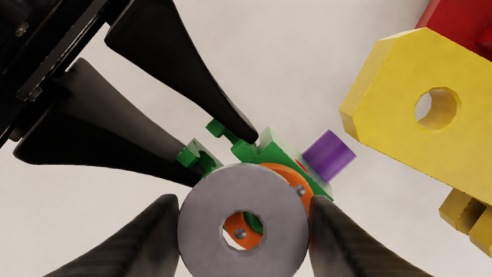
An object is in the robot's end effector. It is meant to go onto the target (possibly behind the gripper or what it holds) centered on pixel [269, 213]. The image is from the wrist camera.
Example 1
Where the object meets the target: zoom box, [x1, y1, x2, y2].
[100, 17, 360, 277]
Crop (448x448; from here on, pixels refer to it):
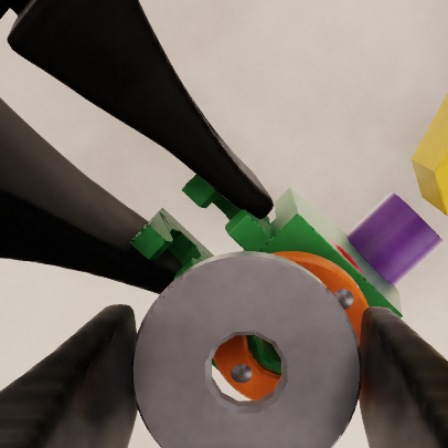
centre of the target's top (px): x=291, y=338
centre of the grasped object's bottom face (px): x=247, y=356
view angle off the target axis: 26°
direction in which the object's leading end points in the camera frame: [0.01, -0.03, 1.00]
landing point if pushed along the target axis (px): x=248, y=337

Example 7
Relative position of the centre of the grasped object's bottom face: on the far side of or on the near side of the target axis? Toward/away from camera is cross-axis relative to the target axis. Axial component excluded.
near side

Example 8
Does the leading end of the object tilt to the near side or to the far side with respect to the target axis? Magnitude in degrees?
far side, 11°

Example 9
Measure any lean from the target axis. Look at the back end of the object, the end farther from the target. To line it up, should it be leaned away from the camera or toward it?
Away
